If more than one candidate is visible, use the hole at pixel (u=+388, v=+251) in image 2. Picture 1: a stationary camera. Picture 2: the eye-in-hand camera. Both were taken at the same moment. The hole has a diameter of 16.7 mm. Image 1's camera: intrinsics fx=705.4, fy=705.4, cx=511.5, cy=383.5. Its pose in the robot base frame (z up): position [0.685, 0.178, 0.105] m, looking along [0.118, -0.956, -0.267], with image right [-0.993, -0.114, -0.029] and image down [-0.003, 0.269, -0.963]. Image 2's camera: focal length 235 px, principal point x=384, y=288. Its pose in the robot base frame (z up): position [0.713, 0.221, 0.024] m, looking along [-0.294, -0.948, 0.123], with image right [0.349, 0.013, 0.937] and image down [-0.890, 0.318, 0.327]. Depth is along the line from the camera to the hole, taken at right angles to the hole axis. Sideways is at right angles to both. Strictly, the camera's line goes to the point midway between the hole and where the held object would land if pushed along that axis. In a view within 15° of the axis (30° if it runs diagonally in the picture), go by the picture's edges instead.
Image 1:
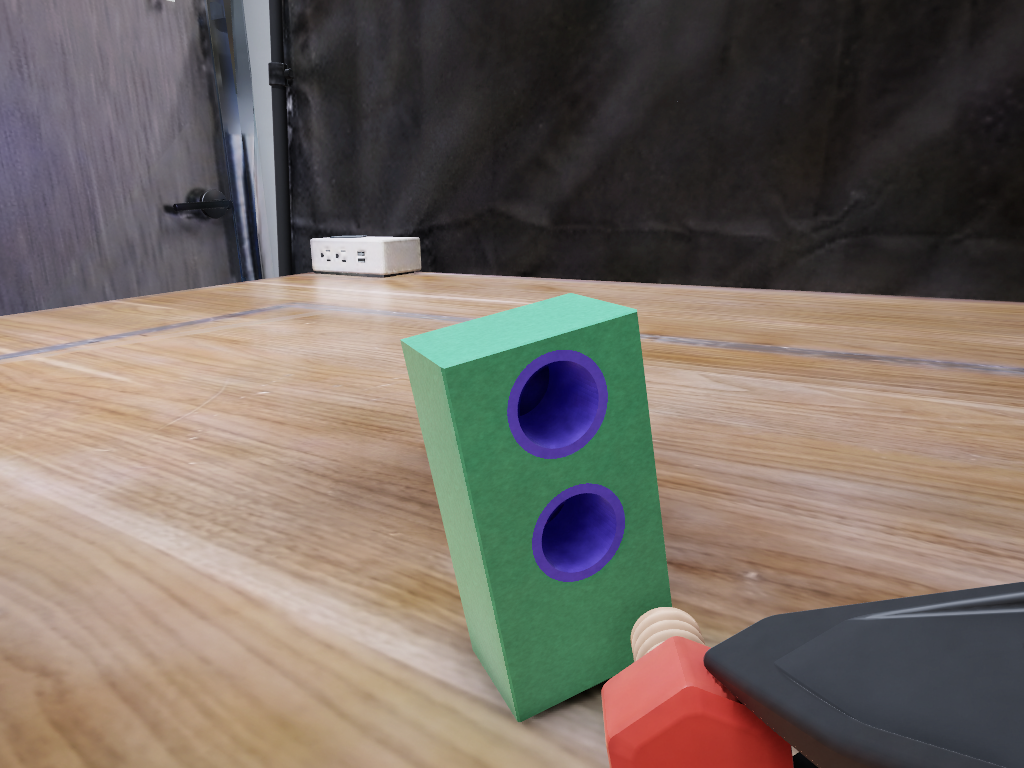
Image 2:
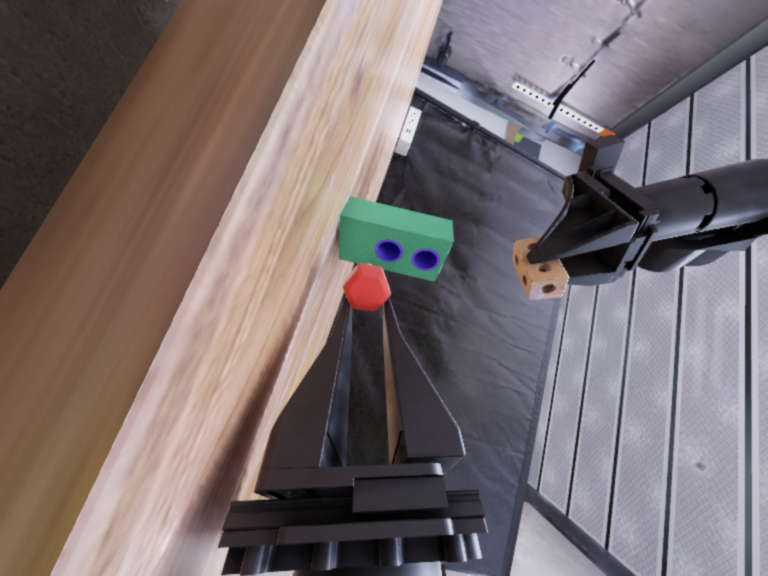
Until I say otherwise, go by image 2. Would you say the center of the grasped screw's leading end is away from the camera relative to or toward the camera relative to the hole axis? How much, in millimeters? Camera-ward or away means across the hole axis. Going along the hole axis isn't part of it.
3.7 mm away
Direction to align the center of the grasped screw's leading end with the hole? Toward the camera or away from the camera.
Toward
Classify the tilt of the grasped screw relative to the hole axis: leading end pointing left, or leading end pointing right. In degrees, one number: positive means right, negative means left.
-7
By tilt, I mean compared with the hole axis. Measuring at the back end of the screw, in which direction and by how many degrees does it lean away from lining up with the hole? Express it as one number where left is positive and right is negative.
-7°
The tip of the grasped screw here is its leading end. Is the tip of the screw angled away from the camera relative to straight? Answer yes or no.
yes
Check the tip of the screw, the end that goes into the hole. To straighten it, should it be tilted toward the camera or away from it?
Toward the camera
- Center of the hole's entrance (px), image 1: x=579, y=533
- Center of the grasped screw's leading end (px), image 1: x=665, y=636
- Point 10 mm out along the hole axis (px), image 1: x=606, y=556
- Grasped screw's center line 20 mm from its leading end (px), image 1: x=684, y=708
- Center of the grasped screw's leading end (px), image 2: x=366, y=271
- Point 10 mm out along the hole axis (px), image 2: x=386, y=260
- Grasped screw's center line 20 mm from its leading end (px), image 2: x=366, y=282
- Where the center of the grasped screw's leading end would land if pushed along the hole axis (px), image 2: x=372, y=250
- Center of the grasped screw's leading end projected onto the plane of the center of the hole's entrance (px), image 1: x=600, y=576
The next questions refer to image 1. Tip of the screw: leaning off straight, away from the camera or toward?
Away
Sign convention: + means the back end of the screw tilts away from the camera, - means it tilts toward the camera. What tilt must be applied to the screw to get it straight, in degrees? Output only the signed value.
+23
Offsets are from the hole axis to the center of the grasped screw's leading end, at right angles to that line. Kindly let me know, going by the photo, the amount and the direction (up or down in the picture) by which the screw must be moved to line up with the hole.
Up, 3.7 mm
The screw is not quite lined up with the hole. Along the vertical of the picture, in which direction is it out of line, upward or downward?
Downward
